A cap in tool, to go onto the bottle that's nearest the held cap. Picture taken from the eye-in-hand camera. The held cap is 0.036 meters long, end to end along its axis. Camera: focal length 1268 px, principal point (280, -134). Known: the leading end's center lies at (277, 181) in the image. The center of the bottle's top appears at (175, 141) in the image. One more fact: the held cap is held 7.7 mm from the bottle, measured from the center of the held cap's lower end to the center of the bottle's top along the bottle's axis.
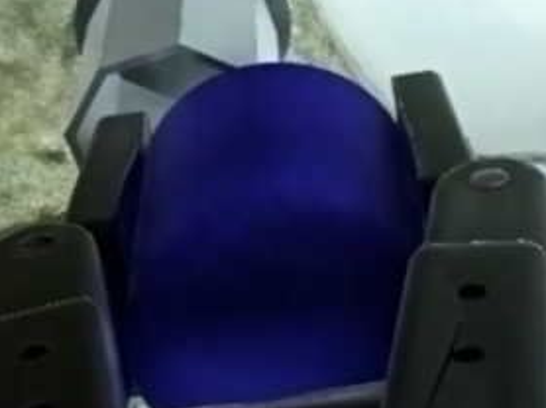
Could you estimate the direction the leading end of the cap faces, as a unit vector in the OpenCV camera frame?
[-0.02, -0.34, 0.94]

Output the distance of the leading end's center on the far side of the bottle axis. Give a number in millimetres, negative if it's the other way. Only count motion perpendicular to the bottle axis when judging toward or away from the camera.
+1.4

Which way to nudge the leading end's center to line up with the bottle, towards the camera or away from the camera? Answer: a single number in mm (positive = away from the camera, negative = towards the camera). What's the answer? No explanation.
-1.4

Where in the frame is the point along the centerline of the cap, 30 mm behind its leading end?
(282, 334)

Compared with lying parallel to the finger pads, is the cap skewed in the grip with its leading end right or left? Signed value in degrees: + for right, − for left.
+0.8

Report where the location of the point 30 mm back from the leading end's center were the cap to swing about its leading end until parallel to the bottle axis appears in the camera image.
(288, 339)

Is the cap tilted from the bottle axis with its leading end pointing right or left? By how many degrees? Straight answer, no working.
right, 1.3°

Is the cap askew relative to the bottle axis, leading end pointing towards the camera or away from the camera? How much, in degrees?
away, 1.2°

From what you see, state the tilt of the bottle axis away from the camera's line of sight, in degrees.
33.1°

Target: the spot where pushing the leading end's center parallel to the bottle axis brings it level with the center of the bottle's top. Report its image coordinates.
(274, 149)
